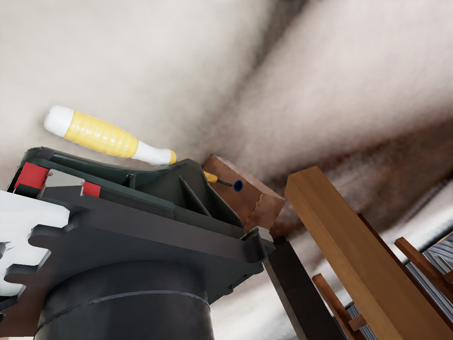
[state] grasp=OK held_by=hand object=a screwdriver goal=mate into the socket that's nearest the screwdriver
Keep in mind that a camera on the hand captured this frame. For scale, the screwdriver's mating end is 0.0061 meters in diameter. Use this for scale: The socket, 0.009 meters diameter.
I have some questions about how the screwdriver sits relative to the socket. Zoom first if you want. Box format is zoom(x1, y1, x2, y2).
zoom(170, 120, 270, 220)
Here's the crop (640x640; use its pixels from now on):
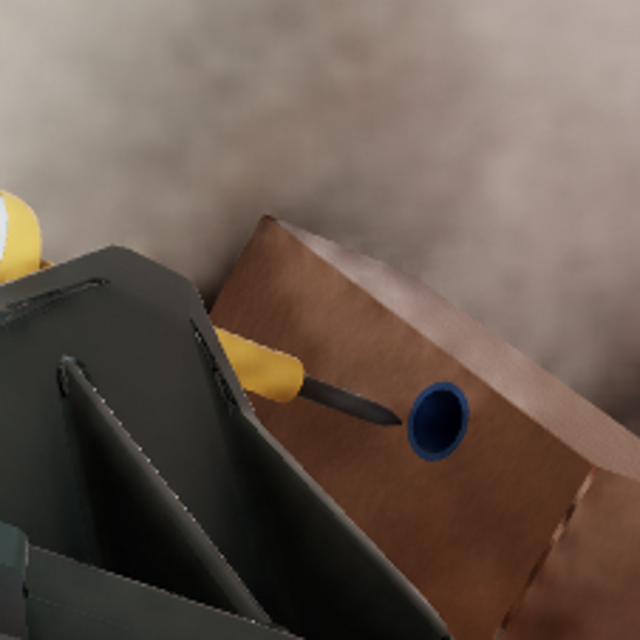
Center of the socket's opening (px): (437, 421)
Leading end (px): (400, 423)
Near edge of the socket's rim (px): (460, 428)
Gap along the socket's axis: 4.7 mm
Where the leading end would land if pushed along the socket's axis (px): (423, 430)
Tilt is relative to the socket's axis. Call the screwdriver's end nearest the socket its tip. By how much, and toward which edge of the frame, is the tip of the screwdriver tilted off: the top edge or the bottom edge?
2.2° toward the bottom edge
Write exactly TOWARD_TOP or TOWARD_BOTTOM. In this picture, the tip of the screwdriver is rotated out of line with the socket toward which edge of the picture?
TOWARD_BOTTOM
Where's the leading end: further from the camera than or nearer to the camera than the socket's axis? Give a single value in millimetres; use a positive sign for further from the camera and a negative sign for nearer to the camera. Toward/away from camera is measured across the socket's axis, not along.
2.0
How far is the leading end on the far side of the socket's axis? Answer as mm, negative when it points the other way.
2.0
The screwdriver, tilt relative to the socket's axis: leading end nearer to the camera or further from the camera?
Nearer
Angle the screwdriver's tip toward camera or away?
away
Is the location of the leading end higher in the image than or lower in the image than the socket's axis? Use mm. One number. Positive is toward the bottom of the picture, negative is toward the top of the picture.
1.8
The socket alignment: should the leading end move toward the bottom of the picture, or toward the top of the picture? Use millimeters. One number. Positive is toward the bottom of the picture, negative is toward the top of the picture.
-1.8
